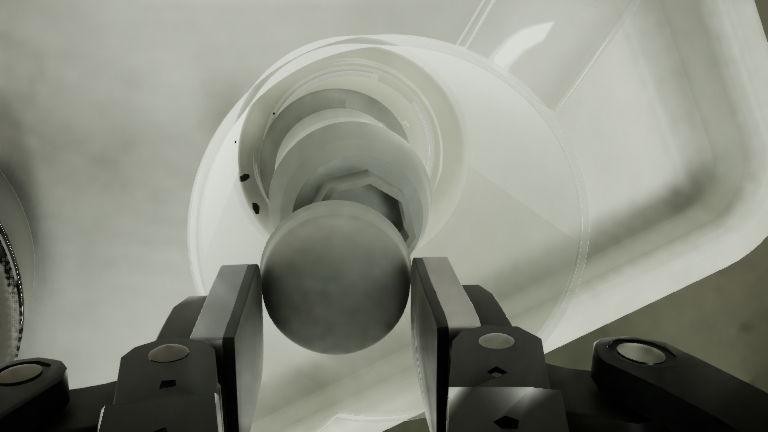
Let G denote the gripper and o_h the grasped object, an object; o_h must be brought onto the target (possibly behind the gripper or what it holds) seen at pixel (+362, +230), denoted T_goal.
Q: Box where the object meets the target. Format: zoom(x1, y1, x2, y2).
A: zoom(230, 60, 560, 390)
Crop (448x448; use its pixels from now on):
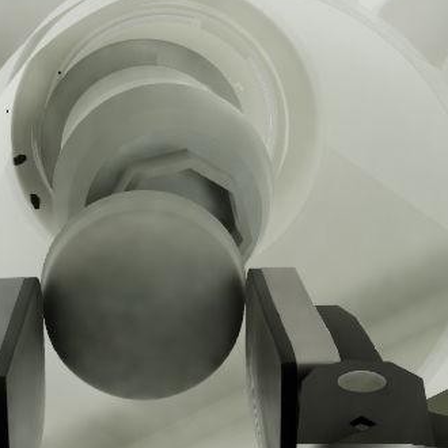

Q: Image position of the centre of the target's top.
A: [179, 231]

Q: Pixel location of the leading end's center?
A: [144, 290]

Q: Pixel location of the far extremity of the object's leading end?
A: [173, 381]

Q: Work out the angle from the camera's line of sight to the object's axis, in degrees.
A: 19.1°

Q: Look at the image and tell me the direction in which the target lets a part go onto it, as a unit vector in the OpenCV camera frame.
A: [-0.14, -0.27, 0.95]

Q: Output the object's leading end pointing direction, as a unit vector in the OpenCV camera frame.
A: [-0.05, -0.26, 0.96]

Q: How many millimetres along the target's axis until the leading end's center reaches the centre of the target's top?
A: 17 mm

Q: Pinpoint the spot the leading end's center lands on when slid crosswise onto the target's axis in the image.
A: [193, 266]

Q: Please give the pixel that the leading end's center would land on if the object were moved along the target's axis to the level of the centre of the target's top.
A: [135, 253]

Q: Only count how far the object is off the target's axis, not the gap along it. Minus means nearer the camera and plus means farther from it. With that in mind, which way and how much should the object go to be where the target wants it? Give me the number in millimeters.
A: -1 mm

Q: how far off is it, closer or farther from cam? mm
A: farther, 1 mm

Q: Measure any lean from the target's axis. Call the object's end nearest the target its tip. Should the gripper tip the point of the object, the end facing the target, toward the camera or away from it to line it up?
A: Toward the camera

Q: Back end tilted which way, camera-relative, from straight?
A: Toward the camera.

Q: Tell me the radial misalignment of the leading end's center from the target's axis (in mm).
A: 8 mm
